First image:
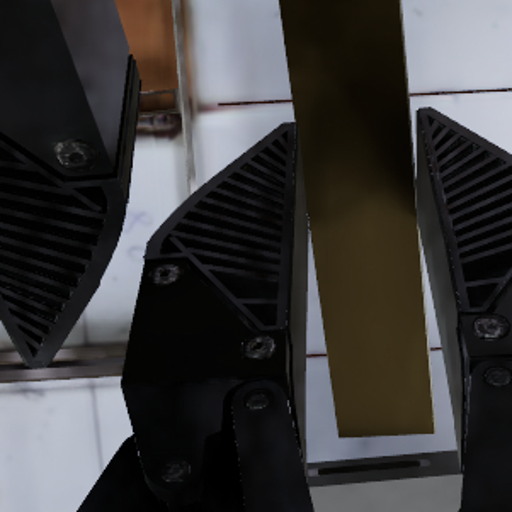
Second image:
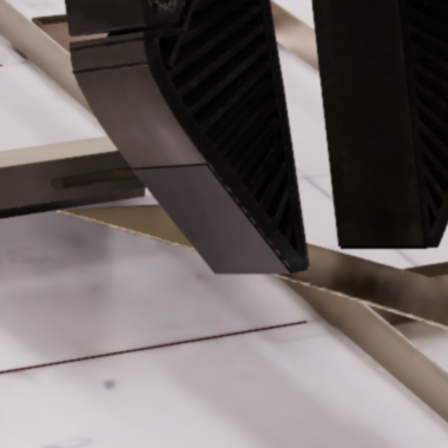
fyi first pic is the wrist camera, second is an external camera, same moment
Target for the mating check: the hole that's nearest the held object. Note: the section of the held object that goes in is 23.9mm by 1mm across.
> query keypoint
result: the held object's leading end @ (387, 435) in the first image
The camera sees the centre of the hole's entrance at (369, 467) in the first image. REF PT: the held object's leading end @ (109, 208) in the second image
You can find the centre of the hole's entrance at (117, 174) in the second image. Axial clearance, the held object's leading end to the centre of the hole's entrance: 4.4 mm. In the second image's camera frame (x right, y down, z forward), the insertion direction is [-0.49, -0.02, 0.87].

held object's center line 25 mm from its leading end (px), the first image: (378, 348)
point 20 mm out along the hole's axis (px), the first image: (363, 407)
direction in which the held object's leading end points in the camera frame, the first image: [0.09, 0.88, 0.46]
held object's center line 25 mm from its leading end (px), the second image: (180, 229)
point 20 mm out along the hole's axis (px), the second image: (170, 176)
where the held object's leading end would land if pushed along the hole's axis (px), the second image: (98, 208)
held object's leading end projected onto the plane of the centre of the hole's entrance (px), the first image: (388, 447)

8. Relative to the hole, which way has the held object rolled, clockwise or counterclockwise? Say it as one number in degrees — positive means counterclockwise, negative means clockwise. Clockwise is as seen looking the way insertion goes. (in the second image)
-5.3

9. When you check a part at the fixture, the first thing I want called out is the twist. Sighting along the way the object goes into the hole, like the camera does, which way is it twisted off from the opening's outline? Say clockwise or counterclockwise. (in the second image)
clockwise

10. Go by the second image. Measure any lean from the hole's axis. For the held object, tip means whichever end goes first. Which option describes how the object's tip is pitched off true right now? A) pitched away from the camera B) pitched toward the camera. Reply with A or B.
B

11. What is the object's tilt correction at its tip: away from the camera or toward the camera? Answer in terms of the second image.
The tip needs 2.7° away from the camera.

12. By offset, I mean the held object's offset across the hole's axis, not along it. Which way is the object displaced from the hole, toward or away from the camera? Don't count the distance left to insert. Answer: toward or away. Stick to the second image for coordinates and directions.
toward

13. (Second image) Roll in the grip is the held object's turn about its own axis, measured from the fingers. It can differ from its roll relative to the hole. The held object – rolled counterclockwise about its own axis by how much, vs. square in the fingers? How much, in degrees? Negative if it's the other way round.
-5.2

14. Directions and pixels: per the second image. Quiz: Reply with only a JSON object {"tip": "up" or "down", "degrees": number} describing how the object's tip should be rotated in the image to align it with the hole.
{"tip": "down", "degrees": 7.4}

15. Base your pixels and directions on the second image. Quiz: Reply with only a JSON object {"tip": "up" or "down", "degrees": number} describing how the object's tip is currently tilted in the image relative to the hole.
{"tip": "up", "degrees": 7.4}

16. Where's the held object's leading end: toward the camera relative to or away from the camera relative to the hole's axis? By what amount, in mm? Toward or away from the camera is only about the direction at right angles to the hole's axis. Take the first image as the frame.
away, 6 mm

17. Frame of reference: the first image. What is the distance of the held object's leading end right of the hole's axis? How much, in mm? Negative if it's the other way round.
5

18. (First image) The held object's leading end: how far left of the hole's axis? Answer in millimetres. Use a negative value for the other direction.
-5
